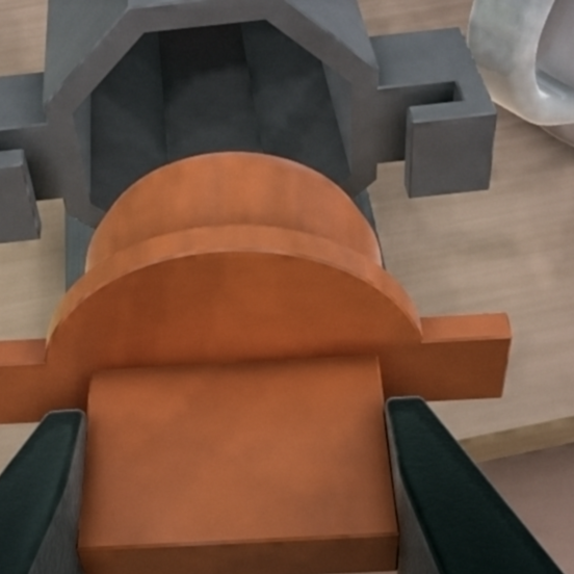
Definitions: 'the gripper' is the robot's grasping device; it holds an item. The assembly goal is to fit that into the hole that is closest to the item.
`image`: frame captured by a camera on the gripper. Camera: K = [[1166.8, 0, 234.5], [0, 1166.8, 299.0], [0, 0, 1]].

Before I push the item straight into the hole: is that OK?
No. Tilt the item's rear end 4.5° right and 3.7° towards the camera, pivoting on its leading end. Then slide it straight in.
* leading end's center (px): (233, 253)
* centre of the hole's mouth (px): (216, 145)
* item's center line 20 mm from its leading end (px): (235, 370)
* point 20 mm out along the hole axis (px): (228, 233)
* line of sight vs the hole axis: 36.3°
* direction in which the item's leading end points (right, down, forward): [-0.02, -0.74, 0.67]
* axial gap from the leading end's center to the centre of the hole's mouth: 2.38 cm
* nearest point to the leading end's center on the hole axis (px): (230, 251)
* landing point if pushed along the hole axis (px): (219, 146)
